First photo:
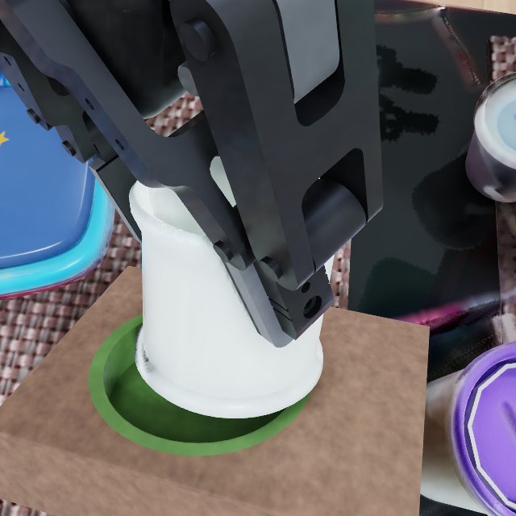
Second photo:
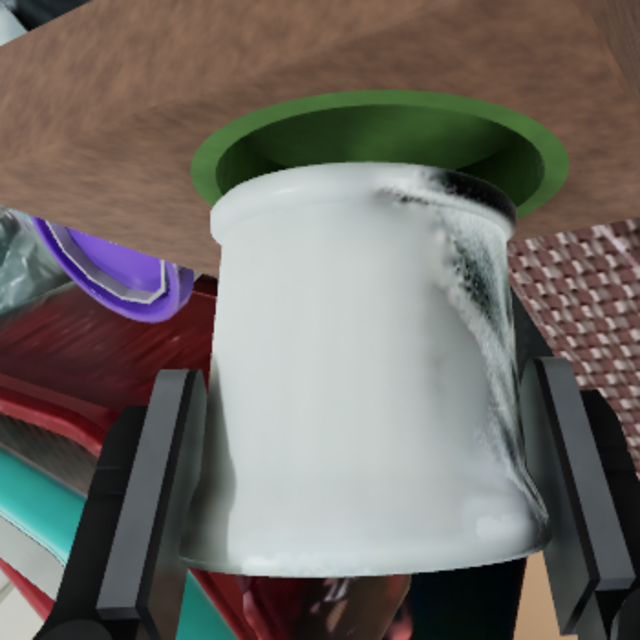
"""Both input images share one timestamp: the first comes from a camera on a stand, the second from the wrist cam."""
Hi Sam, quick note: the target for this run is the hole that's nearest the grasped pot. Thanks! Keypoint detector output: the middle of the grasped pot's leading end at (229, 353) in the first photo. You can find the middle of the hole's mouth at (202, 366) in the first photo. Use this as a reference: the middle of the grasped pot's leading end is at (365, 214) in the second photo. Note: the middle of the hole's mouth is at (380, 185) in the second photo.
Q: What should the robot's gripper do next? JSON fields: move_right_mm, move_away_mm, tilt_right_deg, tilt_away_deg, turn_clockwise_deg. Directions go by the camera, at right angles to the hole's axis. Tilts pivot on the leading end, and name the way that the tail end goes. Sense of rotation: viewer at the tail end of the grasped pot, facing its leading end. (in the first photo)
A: {"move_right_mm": -9.2, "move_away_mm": -3.1, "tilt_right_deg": -3, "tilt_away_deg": -2, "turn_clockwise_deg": 0}
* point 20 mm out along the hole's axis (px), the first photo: (202, 320)
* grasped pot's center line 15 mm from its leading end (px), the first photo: (232, 318)
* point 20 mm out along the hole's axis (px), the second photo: (381, 281)
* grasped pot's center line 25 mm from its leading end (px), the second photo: (365, 334)
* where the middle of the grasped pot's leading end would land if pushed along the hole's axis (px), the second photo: (365, 202)
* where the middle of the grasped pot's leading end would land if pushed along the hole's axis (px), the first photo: (229, 359)
